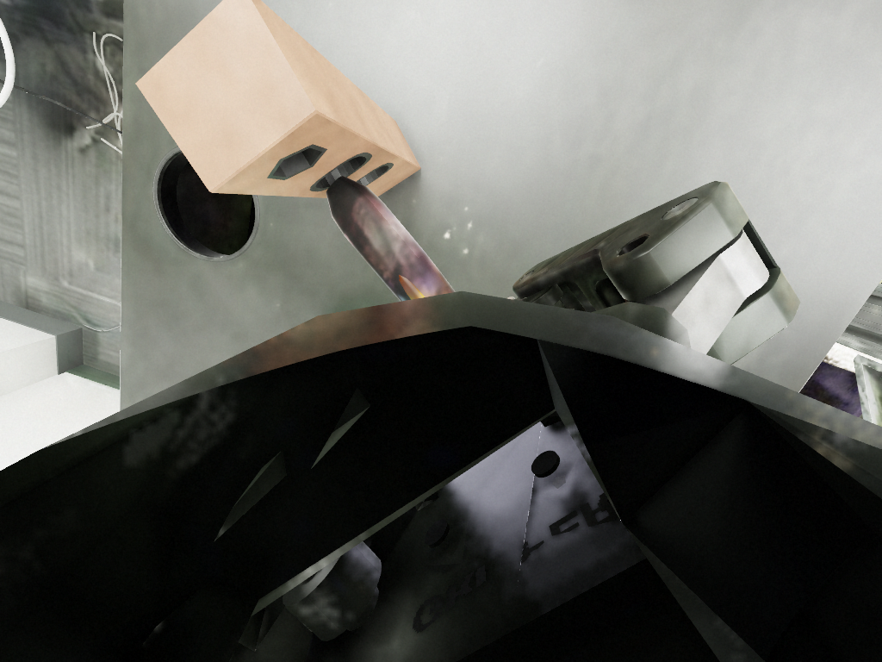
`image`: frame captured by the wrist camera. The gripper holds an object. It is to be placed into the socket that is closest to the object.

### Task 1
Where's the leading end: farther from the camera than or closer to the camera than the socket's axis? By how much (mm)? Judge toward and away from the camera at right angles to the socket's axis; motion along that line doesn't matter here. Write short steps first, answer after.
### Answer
Leading end at [336, 185], socket at [341, 172]
Gap along the axis ≈ 2.0 mm
Pushed straight in, it lands at [333, 180]
Its miss has a component of 2.9 px farther from the camera
Scale that way ≈ 0.64 px/mm
Offset = 2.9 / 0.64 = 4.5 mm
Final answer: 4.5 mm farther
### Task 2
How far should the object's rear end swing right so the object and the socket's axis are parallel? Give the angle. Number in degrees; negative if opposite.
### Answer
-7
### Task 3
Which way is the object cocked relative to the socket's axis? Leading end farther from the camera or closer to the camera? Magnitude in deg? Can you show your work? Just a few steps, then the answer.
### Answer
If it were straight, the object would be seen about 77° from end-on
It's seen about 66° from end-on
Its rear end leans 77 - 66 = 11° closer to the camera, so its leading end points farther from the camera
Final answer: 11° farther
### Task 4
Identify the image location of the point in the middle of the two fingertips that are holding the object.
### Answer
[462, 337]
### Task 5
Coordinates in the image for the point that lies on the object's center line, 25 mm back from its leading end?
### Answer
[372, 231]
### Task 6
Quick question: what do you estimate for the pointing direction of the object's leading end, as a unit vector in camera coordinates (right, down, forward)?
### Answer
[-0.62, -0.79, -0.04]
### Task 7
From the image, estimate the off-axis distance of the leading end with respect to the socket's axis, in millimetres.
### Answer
6.3
